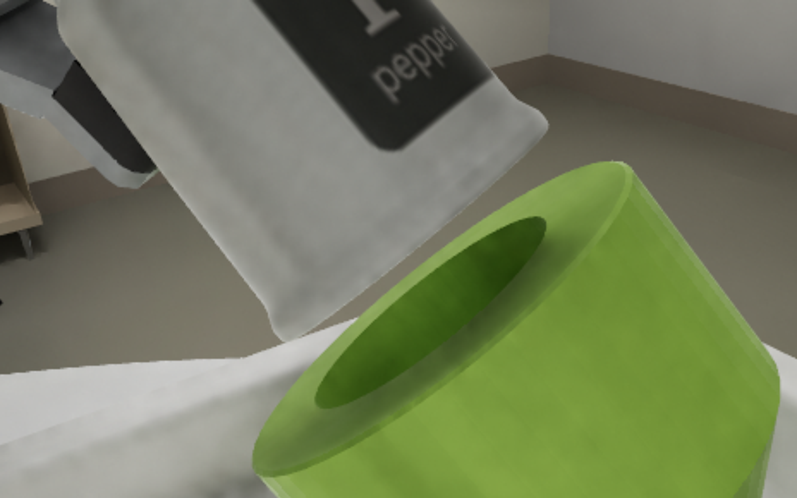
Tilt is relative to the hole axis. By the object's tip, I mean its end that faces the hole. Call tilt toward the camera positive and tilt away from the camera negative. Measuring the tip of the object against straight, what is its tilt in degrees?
+5°
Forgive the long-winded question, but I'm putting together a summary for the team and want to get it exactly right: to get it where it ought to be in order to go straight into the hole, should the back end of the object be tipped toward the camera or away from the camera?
Toward
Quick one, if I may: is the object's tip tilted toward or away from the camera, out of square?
Toward
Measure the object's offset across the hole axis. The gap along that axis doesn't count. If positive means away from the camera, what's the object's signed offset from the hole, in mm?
-18.9 mm
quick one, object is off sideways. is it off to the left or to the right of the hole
to the right
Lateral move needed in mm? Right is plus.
-5.4 mm
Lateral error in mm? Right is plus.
5.4 mm
